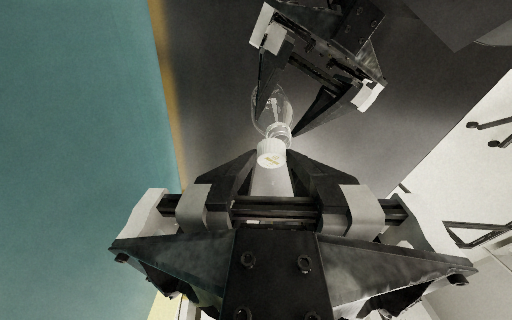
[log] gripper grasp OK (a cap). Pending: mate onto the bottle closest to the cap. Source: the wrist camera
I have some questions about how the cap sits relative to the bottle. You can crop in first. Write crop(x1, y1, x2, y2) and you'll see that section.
crop(220, 90, 320, 190)
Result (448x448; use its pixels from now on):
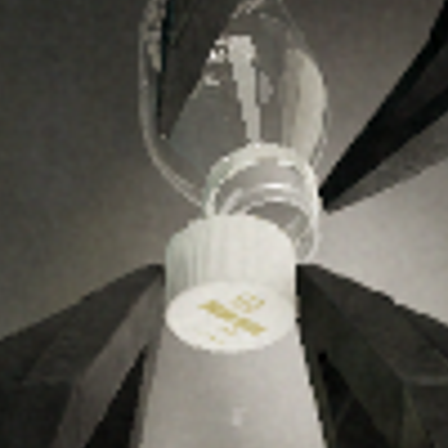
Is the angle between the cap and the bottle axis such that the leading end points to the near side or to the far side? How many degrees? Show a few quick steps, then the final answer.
If it were straight, the cap would be seen about 33° from end-on
It's seen about 51° from end-on
Its tail end leans 51 - 33 = 18° to the far side, so its leading end points to the near side
Answer: near side, 18°
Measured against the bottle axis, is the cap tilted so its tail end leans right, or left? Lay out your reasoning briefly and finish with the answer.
Leading end at (229, 255)
10 mm back along its center line: (229, 289)
If it were straight, that would be at (234, 279)
The difference has a component of 7.0 px left
At about 4.39 px/mm, that's 7.0 / 4.39 = 1.6 mm
Its tail end leans asin(1.6 / 10) = 9° that way, so its leading end points right
Answer: left
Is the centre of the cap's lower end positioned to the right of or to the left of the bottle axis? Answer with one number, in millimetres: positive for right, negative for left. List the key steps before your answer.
Leading end at (229, 255), bottle at (271, 240)
Gap along the axis ≈ 10.3 mm
Pushed straight on, it lands at (225, 233)
Its miss has a component of 43.1 px left
Scale that way ≈ 4.02 px/mm
Offset = 43.1 / 4.02 = 10.7 mm
Answer: -10.7
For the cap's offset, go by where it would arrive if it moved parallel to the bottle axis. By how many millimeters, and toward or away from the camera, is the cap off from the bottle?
5.1 mm toward the camera.
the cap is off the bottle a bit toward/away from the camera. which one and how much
toward, 5.1 mm
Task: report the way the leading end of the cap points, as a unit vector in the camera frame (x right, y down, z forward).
[0.05, -0.83, 0.56]
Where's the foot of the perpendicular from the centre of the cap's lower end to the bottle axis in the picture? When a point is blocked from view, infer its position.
(277, 262)
